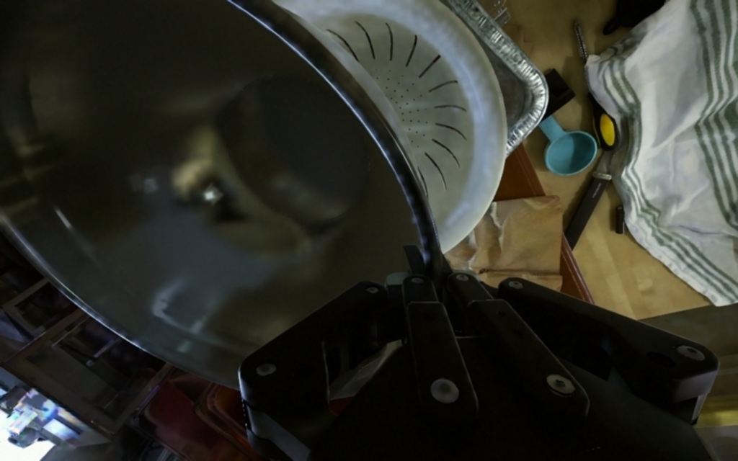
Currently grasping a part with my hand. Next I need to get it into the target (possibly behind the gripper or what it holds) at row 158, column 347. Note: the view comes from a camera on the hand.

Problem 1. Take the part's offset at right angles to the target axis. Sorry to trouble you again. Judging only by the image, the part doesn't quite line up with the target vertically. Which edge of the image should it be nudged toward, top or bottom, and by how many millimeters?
Bottom, 7 mm
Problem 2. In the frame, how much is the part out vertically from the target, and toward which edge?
7 mm, toward the top edge
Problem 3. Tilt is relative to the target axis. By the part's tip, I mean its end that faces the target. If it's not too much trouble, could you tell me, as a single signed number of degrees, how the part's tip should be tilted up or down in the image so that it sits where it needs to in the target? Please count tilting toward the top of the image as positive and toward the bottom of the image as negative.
-3°
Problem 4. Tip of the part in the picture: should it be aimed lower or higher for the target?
lower
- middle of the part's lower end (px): (295, 157)
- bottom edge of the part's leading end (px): (305, 222)
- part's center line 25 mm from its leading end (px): (282, 169)
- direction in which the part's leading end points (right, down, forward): [0.23, -0.57, 0.79]
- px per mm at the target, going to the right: 1.1
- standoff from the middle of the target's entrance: 27 mm
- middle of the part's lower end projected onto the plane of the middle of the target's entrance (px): (307, 147)
